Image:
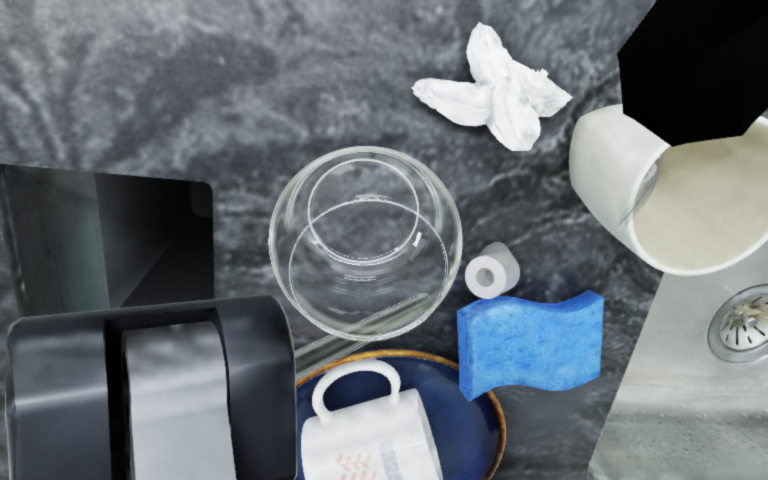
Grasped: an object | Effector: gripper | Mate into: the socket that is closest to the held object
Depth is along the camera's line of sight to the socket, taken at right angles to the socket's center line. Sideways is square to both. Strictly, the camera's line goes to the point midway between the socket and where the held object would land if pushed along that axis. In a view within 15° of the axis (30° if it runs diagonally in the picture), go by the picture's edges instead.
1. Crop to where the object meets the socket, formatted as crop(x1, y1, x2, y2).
crop(360, 210, 510, 360)
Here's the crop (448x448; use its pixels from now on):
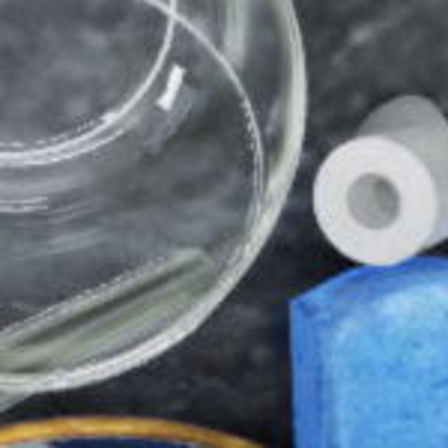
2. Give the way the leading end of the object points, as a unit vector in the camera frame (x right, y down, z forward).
[0.52, -0.12, 0.85]
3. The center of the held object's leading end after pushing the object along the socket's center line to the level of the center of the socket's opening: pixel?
(379, 197)
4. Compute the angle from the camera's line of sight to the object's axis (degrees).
30
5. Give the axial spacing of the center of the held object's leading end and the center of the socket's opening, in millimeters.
94.4
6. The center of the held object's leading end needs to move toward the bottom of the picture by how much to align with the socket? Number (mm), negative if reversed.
0.3
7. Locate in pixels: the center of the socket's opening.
(373, 201)
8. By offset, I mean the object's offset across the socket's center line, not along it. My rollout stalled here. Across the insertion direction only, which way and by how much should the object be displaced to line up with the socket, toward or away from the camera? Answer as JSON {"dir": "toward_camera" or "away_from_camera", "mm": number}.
{"dir": "away_from_camera", "mm": 1.8}
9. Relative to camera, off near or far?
Near
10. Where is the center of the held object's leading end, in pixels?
(194, 274)
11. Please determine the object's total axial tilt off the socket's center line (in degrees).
2
